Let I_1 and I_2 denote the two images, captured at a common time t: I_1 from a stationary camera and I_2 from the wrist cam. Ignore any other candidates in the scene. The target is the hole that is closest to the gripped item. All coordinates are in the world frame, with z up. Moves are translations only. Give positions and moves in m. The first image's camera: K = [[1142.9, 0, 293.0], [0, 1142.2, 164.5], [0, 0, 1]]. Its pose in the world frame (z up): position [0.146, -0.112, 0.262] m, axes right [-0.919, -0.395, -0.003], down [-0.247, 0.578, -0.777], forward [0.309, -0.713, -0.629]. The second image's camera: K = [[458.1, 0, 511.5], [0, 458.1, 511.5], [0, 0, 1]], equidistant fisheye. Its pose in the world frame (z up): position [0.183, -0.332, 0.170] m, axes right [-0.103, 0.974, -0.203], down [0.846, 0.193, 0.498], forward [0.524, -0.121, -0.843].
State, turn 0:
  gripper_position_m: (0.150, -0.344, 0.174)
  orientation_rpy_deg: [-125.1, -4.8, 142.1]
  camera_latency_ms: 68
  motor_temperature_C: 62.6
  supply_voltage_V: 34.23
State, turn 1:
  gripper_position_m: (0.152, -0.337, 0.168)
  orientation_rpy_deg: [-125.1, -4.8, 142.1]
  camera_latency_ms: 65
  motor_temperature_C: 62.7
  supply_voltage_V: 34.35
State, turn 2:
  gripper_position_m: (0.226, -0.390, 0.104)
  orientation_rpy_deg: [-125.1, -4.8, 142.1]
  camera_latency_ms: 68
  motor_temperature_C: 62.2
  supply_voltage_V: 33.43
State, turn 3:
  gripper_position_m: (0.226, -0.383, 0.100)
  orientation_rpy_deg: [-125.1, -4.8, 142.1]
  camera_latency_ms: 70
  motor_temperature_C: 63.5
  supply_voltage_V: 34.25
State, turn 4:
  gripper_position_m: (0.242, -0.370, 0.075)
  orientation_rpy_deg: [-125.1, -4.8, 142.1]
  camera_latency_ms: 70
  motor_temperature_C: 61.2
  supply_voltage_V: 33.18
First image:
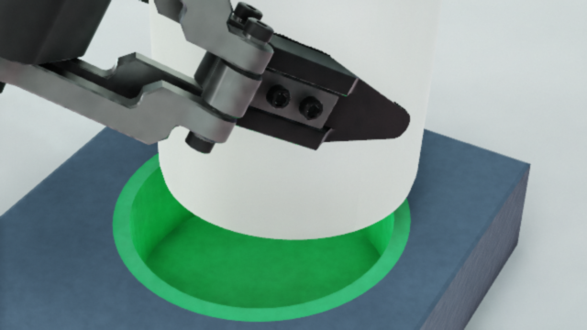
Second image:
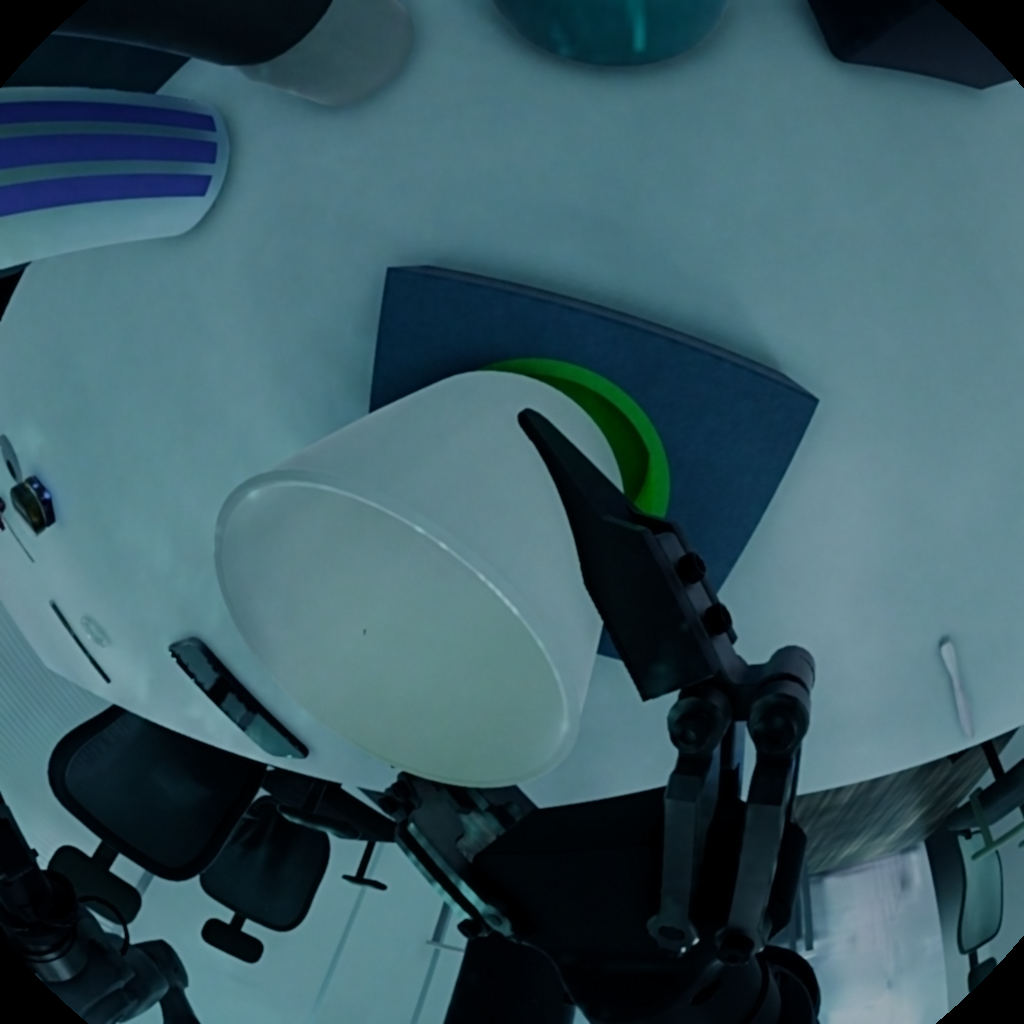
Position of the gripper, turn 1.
(0.152, -0.337, 0.168)
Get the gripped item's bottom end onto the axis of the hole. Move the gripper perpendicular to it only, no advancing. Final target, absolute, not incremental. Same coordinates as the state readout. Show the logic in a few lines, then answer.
Now at (0.242, -0.370, 0.075)
Move by (0.005, 0.009, 0.000)
x: 0.242 + 0.005 = 0.247
y: -0.370 + 0.009 = -0.361
z: 0.075 + 0.000 = 0.075
Final answer: (0.247, -0.361, 0.075)
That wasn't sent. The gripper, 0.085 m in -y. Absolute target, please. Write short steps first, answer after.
Now at (0.242, -0.370, 0.075)
Move by (0.000, -0.085, 0.000)
x: 0.242 + 0.000 = 0.242
y: -0.370 - 0.085 = -0.455
z: 0.075 + 0.000 = 0.075
Final answer: (0.242, -0.455, 0.075)
